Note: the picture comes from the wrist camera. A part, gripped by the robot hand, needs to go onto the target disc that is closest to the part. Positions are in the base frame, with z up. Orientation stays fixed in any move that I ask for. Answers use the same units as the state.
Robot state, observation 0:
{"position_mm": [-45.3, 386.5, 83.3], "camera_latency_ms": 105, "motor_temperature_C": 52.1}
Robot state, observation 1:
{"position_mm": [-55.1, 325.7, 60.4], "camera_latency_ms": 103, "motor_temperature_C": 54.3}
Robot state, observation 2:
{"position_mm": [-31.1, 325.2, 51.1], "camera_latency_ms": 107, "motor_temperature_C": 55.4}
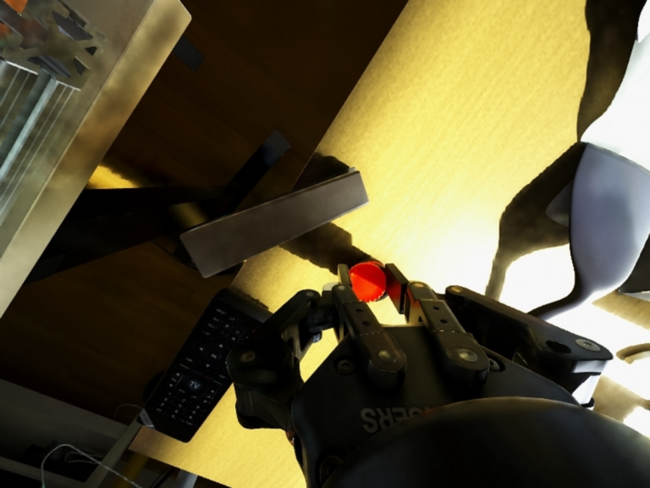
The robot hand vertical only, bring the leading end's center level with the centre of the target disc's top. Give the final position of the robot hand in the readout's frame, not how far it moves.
[-31.1, 325.2, 48.5]
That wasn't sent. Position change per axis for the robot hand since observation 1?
[24.0, -0.5, -9.3]
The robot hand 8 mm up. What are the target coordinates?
[-31.1, 325.2, 59.1]
